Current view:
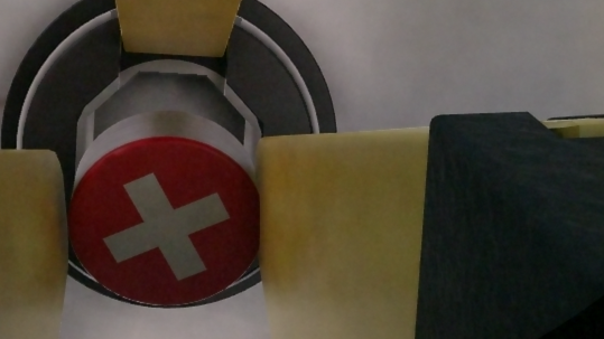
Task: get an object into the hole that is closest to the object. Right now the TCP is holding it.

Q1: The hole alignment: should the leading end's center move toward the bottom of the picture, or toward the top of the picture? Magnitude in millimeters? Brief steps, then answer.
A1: Leading end at [166, 192], hole at [167, 169]
Gap along the axis ≈ 17.7 mm
Pushed straight in, it lands at [167, 169]
Its miss has a component of 0.2 px toward the top of the picture
Scale that way ≈ 7.03 px/mm
Offset = 0.2 / 7.03 = 0.0 mm
So: 0.0 mm
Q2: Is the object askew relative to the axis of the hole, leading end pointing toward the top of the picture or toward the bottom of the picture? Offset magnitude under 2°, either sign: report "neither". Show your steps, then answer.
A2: Leading end at [166, 192]
10 mm back along its center line: [166, 238]
If it were straight, that would be at [165, 208]
The difference has a component of 30.7 px toward the bottom of the picture
At about 9.01 px/mm, that's 30.7 / 9.01 = 3.4 mm
Its rear end leans asin(3.4 / 10) = 20° that way, so its leading end points toward the top of the picture
So: up
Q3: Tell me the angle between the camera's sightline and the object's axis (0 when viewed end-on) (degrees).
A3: 30°
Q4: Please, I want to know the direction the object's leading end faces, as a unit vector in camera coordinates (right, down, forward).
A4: [0.02, -0.45, 0.89]
